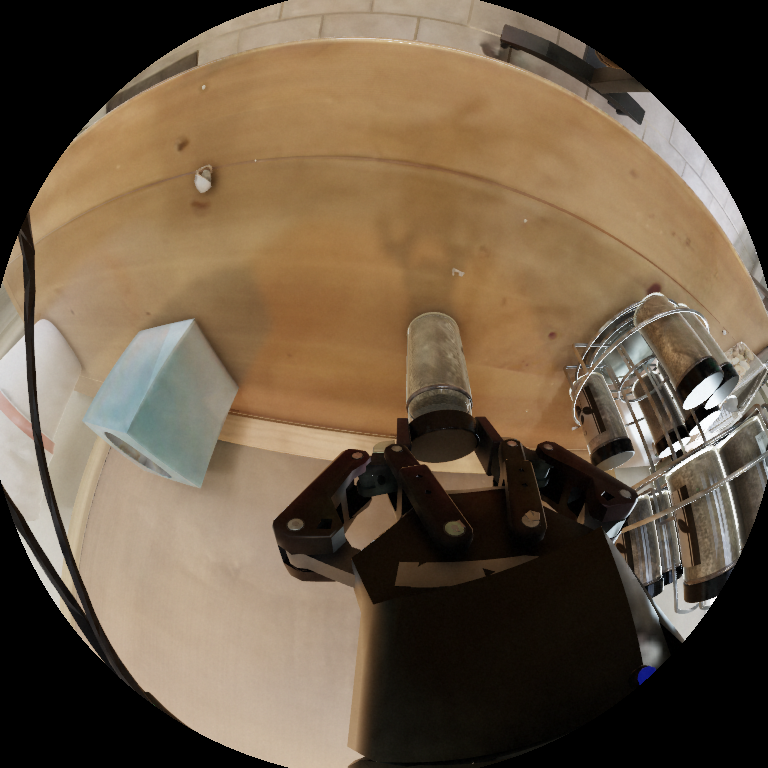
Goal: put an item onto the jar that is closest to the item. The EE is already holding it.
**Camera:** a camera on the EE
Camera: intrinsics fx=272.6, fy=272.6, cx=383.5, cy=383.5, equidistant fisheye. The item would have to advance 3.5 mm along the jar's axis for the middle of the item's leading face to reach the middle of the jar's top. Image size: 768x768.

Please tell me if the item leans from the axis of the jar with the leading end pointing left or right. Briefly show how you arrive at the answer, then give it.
Leading end at (441, 430)
10 mm back along its center line: (442, 444)
If it were straight, that would be at (441, 444)
The difference has a component of 1.2 px right
At about 1.67 px/mm, that's 1.2 / 1.67 = 0.7 mm
Its tail end leans asin(0.7 / 10) = 4° that way, so its leading end points left
Answer: Left
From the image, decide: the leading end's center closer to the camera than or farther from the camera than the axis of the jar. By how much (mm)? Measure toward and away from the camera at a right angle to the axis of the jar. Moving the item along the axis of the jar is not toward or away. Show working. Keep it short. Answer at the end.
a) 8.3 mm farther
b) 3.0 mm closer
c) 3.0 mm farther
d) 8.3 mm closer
Leading end at (441, 430), jar at (440, 422)
Gap along the axis ≈ 3.5 mm
Pushed straight on, it lands at (440, 425)
Its miss has a component of 2.5 px farther from the camera
Scale that way ≈ 0.84 px/mm
Offset = 2.5 / 0.84 = 3.0 mm
Answer: c
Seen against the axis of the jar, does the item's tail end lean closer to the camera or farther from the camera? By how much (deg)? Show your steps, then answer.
Leading end at (441, 430)
10 mm back along its center line: (442, 444)
If it were straight, that would be at (441, 444)
The difference has a component of 0.0 px closer to the camera
At about 0.76 px/mm, that's 0.0 / 0.76 = 0.0 mm
Its tail end leans asin(0.0 / 10) = 0° that way
Answer: 0°
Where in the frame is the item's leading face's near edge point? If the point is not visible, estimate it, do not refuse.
(439, 409)
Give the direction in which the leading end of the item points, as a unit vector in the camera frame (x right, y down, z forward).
[0.00, -0.76, 0.66]
